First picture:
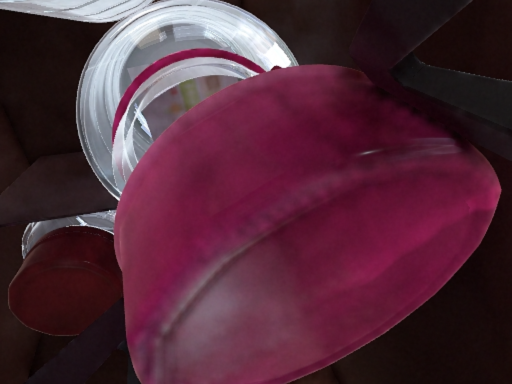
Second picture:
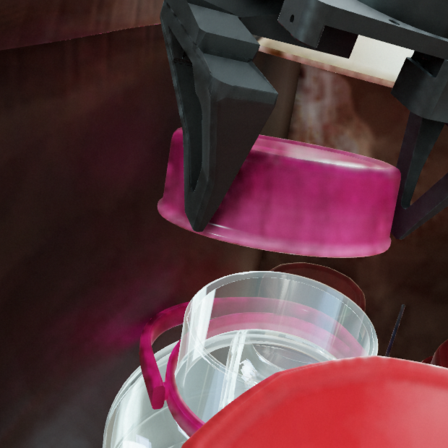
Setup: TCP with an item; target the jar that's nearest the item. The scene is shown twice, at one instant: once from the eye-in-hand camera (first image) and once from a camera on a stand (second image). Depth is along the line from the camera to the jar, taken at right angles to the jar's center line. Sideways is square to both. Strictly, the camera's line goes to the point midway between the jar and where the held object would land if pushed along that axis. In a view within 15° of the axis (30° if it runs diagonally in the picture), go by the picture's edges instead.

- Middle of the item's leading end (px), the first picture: x=280, y=220
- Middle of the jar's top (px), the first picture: x=219, y=169
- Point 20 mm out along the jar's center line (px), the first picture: x=225, y=186
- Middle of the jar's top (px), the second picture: x=284, y=323
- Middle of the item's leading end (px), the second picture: x=277, y=223
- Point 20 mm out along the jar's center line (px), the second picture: x=292, y=290
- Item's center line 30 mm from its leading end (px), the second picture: x=287, y=161
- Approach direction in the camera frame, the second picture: [-0.24, 0.88, 0.41]
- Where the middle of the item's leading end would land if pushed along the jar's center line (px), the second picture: x=258, y=312
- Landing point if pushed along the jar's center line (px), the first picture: x=247, y=166

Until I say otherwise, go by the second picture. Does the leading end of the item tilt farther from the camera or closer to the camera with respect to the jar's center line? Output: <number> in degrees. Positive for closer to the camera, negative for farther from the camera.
+15

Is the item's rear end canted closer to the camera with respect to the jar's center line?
No

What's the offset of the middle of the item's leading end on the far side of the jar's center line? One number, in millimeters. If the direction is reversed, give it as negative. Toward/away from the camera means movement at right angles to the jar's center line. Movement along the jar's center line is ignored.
+4.3

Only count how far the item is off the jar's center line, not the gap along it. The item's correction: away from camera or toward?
Toward the camera.

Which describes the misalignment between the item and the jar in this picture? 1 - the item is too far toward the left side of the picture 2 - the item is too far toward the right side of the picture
1

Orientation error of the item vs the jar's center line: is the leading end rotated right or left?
Right

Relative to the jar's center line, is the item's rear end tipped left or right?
Left
